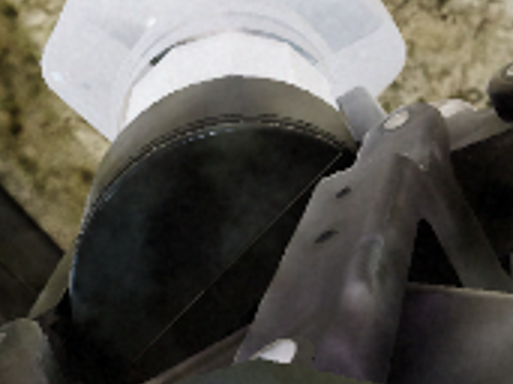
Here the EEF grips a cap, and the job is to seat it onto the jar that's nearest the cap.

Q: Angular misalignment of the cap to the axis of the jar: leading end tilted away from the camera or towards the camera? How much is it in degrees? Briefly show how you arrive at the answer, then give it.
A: If it were straight, the cap would be seen about 37° from end-on
It's seen about 31° from end-on
Its back end leans 37 - 31 = 6° towards the camera, so its leading end points away from the camera
Final answer: 6 degrees away

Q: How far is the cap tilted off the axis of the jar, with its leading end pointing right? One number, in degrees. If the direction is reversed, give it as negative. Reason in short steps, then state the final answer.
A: Leading end at [237, 214]
20 mm back along its center line: [244, 286]
If it were straight, that would be at [241, 298]
The difference has a component of 2.8 px right
At about 6.48 px/mm, that's 2.8 / 6.48 = 0.4 mm
Its back end leans asin(0.4 / 20) = 1° that way, so its leading end points left
Final answer: -1

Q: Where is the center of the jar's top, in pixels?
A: [234, 176]

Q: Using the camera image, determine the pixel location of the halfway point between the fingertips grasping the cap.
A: [244, 197]

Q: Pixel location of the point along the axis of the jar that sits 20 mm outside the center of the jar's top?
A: [237, 246]

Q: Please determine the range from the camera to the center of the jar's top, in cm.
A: 16.0 cm

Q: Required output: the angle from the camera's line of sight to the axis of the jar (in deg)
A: 34

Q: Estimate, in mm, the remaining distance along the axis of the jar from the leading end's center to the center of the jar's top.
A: 12.3 mm

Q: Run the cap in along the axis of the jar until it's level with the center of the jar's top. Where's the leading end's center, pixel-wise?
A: [234, 174]

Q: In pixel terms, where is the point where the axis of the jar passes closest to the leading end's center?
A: [236, 216]

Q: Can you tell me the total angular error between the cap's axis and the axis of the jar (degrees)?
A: 6
